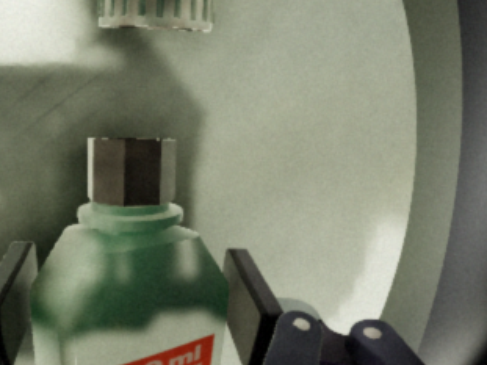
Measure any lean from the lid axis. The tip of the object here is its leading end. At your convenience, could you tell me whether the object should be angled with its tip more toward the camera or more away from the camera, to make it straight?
Toward
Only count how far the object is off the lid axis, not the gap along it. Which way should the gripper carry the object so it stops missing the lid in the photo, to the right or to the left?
It should carry it to the right.
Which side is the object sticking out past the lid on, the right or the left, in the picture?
left
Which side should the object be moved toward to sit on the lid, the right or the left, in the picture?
right
